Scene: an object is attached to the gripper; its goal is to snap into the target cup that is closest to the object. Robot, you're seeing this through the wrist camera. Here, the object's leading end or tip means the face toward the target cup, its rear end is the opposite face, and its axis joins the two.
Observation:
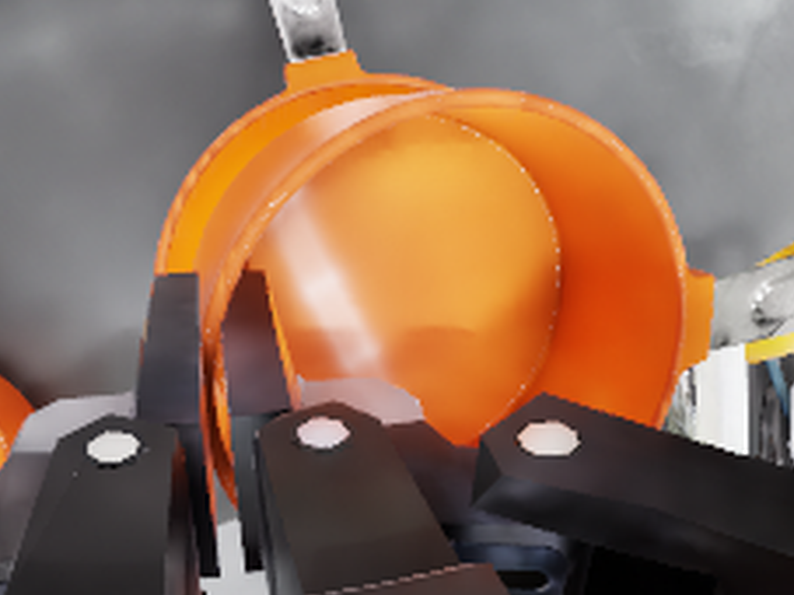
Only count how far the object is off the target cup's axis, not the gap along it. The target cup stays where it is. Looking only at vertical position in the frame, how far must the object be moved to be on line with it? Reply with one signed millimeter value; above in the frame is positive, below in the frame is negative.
+1.2 mm
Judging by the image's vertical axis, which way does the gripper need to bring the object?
Up
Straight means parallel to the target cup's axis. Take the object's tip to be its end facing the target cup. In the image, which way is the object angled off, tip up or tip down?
Tip up
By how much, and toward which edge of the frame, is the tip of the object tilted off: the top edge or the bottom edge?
15° toward the top edge
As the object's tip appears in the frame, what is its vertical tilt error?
Tip tilted up
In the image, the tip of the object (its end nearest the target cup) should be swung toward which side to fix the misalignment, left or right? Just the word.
right
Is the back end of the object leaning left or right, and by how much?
Right, 10°
